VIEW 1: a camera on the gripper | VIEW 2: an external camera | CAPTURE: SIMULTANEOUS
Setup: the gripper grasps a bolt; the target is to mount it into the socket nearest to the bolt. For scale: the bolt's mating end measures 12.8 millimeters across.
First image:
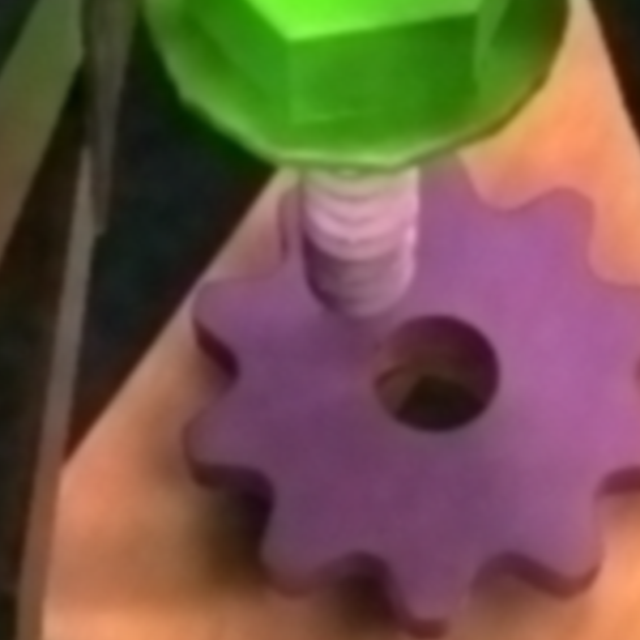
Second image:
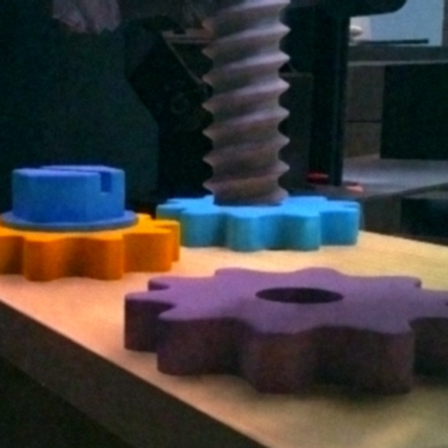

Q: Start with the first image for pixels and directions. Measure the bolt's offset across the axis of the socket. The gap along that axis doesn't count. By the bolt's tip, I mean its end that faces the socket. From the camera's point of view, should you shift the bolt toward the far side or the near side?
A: The near side
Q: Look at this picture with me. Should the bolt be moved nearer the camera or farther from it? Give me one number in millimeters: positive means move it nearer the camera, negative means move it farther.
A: +5 mm
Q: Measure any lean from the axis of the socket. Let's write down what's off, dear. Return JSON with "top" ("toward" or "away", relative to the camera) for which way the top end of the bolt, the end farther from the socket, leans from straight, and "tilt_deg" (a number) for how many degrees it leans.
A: {"top": "away", "tilt_deg": 2}
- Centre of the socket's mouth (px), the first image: (435, 372)
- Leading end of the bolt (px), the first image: (359, 271)
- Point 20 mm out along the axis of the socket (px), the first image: (441, 293)
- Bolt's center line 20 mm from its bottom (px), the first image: (358, 170)
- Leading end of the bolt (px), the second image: (249, 204)
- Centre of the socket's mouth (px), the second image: (298, 294)
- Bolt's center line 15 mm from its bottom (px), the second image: (250, 104)
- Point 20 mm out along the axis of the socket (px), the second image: (304, 167)
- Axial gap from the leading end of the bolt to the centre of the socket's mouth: 15 mm
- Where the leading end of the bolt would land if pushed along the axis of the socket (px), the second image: (246, 299)
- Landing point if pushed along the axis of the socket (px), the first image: (359, 330)
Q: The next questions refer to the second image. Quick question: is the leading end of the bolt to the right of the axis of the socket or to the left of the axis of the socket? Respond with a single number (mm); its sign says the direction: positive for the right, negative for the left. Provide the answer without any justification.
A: -8
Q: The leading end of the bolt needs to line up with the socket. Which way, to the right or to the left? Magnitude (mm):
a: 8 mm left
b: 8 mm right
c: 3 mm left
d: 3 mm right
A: b
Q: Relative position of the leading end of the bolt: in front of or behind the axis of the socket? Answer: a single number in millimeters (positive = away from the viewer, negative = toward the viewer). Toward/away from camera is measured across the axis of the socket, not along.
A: -5
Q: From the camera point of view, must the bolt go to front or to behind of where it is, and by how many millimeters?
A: To behind, 5 mm
